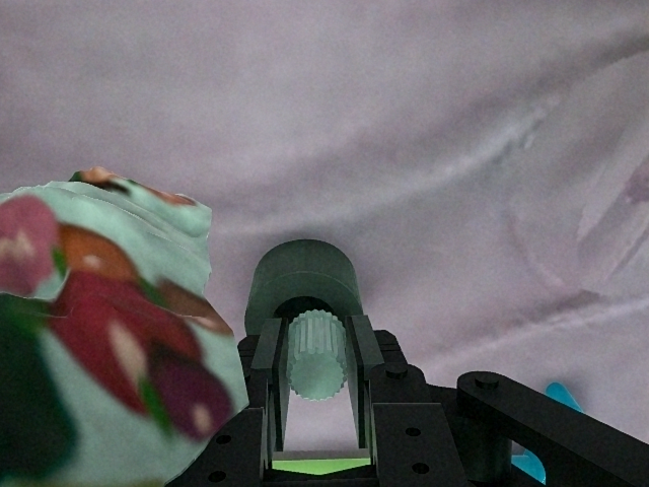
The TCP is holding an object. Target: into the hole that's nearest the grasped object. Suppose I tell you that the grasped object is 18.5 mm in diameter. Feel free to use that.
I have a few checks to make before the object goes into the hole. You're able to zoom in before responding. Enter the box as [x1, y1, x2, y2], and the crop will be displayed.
[200, 250, 380, 430]
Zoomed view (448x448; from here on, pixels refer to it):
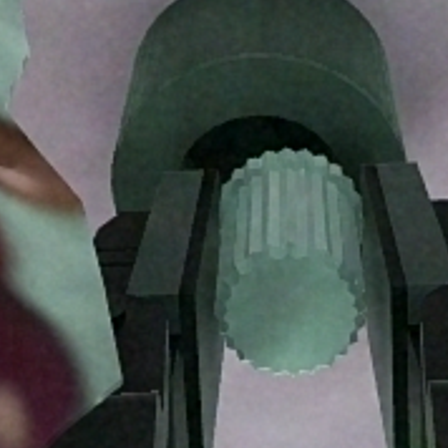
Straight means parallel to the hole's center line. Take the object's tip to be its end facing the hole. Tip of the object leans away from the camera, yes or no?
Yes
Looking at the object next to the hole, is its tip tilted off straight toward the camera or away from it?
Its tip is tilted off away from the camera.
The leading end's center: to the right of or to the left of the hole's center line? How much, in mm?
right, 3.7 mm
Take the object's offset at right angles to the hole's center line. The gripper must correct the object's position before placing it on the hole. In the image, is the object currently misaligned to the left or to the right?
To the right
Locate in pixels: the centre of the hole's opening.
(260, 187)
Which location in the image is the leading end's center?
(289, 216)
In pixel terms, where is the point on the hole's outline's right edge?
(343, 187)
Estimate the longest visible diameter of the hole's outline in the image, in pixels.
168 px
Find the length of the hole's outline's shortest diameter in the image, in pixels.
141 px
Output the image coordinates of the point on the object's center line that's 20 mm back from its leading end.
(290, 299)
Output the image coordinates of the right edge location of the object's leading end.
(363, 215)
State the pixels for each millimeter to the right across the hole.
7.7
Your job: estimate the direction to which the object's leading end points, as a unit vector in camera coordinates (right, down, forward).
[-0.02, -0.28, 0.96]
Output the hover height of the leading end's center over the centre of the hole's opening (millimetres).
6.3 mm
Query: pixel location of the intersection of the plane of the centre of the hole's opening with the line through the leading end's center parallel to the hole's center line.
(288, 188)
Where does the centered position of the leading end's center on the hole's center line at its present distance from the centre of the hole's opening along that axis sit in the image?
(259, 215)
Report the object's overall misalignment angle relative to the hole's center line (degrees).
8°
